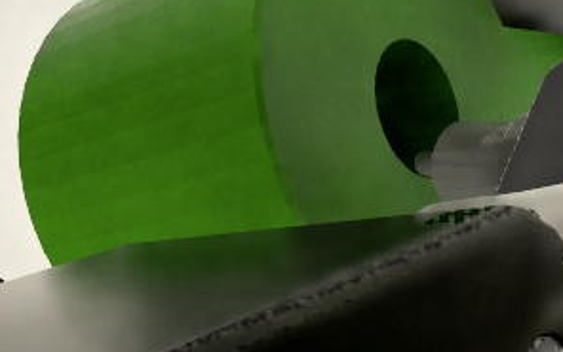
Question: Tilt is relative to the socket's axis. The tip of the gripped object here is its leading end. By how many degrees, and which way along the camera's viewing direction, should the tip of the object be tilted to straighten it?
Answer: 11° toward the camera
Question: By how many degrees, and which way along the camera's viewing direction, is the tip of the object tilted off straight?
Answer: 11° away from the camera
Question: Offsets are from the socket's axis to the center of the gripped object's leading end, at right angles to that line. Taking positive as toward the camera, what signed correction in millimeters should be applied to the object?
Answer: -8.0 mm
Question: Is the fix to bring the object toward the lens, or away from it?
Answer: Away from the lens, 8.0 mm.
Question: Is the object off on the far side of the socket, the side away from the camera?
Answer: No
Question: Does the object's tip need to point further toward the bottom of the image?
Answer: Yes
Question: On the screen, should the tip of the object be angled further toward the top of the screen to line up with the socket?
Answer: No
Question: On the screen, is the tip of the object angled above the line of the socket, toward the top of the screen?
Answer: Yes
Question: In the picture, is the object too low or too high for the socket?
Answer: It's too low in the picture.
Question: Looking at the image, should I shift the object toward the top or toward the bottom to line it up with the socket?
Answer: Shift it toward the top of the image.
